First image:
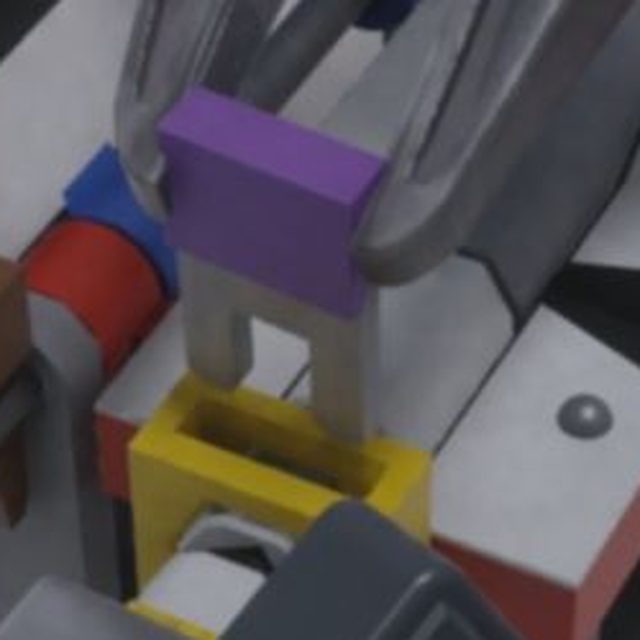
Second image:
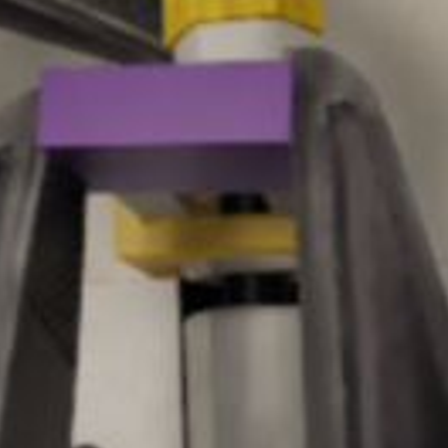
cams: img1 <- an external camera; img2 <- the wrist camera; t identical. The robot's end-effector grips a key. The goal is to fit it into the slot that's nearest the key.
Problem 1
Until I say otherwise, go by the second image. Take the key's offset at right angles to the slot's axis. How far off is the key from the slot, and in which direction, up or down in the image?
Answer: 2 mm down
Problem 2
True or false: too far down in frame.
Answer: True
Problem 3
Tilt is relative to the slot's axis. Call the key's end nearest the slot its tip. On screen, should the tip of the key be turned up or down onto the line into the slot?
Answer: up
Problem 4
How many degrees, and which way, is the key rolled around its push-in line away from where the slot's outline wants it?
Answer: 3.4° clockwise.
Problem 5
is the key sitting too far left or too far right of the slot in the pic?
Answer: too far right
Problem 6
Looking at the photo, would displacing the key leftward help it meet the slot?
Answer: Yes
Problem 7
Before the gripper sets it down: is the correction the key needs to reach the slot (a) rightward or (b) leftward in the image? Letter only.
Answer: b
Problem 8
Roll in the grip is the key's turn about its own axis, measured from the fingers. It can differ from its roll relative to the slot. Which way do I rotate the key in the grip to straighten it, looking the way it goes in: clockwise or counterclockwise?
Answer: counterclockwise
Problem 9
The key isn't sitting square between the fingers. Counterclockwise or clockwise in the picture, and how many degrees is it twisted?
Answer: Clockwise, 6.0°
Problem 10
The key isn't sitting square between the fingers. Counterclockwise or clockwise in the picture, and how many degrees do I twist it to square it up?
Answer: Counterclockwise, 6.0°
